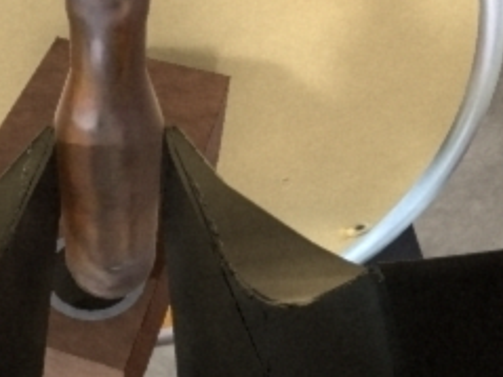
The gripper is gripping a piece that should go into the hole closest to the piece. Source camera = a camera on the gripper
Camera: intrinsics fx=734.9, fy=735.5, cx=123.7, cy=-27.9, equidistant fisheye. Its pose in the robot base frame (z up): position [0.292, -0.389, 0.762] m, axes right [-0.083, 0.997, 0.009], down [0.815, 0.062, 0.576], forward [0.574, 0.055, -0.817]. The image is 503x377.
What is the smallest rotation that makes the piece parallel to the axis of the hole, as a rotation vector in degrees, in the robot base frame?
[0, 2, 0]
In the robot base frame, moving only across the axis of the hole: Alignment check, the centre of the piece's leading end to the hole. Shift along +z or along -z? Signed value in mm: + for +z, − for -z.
-2.0
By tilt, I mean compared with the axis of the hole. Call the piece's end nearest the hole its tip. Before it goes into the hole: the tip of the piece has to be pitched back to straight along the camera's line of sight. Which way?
Away from the lens
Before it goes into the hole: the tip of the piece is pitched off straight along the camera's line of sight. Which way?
Toward the lens
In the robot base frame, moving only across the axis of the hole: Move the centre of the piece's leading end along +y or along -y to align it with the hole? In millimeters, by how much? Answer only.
4.5 mm -y
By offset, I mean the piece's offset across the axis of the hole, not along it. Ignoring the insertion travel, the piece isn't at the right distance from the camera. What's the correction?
Move it farther from the camera.
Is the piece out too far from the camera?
No
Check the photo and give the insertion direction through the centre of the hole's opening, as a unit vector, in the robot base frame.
[1.00, 0.07, 0.00]
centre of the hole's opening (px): (91, 273)
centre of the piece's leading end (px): (110, 270)
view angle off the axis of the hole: 31.4°
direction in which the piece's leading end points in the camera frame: [-0.01, 0.84, 0.54]
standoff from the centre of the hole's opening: 4.9 mm
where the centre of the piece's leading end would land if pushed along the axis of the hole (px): (110, 280)
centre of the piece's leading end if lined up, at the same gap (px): (91, 263)
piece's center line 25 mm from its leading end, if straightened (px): (109, 209)
